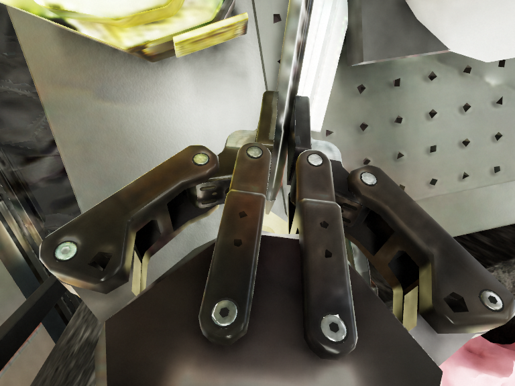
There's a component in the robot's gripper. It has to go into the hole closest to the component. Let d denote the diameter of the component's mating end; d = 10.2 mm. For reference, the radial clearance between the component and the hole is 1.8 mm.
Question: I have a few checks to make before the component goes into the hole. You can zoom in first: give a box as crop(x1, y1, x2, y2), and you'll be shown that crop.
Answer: crop(210, 150, 330, 270)
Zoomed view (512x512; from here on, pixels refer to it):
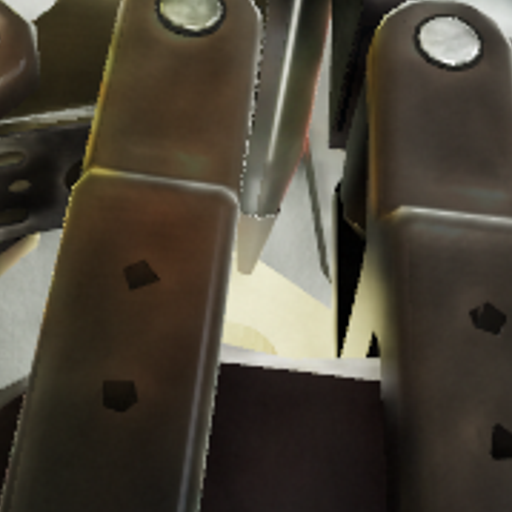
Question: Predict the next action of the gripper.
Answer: Tilt the component's rear end 11 deg to the near side, pivoting on its leading end. Move the component 2.2 mm to the near side. Then push it straight in.
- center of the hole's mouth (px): [227, 357]
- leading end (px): [245, 270]
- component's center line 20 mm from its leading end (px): [267, 134]
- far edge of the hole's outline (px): [233, 322]
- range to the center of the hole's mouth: 18.1 cm
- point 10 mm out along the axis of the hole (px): [235, 304]
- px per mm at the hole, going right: 7.3
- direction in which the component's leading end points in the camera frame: [-0.12, 0.88, 0.46]
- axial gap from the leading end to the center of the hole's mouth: 14.2 mm
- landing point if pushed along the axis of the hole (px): [233, 346]
